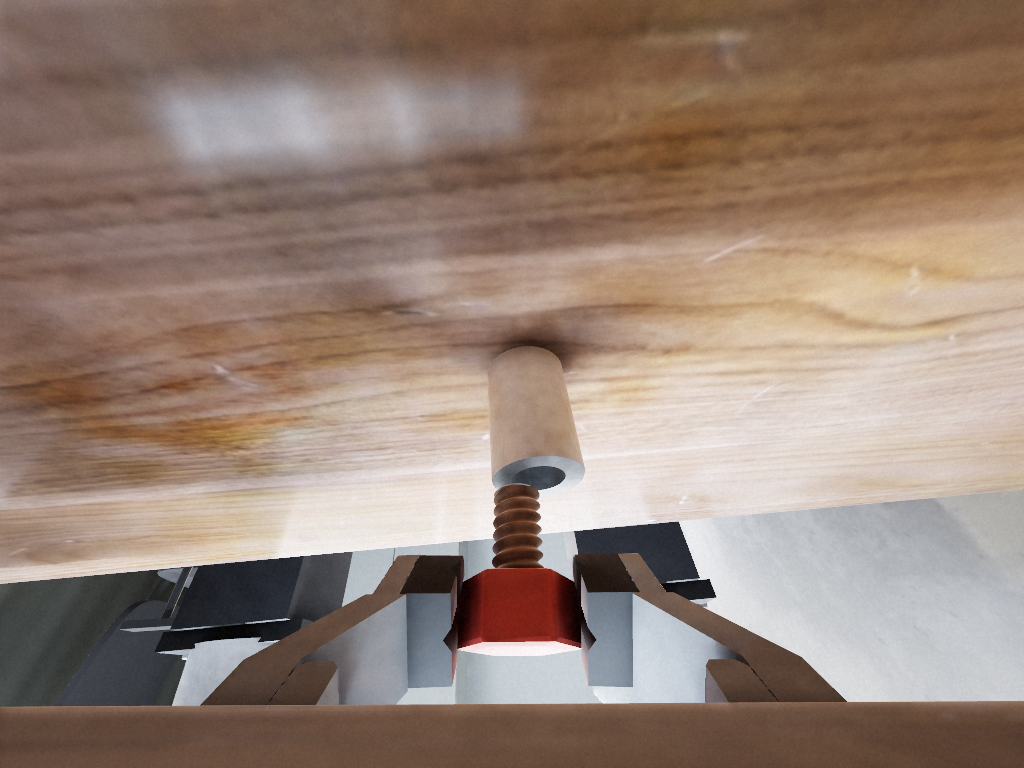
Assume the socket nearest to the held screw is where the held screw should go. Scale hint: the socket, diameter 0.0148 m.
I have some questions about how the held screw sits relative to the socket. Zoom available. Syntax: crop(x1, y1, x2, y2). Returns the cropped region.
crop(370, 420, 660, 710)
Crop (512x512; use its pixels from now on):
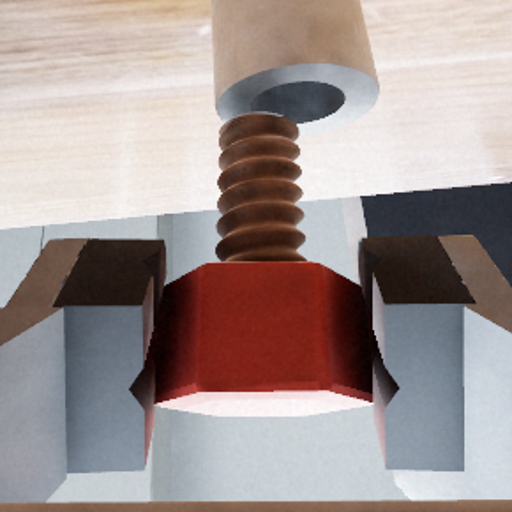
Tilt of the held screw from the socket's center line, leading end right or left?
Right
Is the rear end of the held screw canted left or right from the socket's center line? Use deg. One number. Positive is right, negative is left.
-4
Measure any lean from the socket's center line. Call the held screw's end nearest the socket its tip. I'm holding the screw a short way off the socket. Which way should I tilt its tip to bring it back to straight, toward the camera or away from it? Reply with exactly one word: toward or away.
toward
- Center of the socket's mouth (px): [297, 104]
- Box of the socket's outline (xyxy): [250, 81, 345, 124]
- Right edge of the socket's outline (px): [345, 99]
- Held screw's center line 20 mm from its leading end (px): [261, 271]
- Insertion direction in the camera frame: [-0.07, -0.76, 0.65]
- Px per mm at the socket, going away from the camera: 2.8
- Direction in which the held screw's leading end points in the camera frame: [0.00, -0.74, 0.67]
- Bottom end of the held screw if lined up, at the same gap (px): [300, 122]
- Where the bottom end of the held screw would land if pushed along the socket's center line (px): [257, 108]
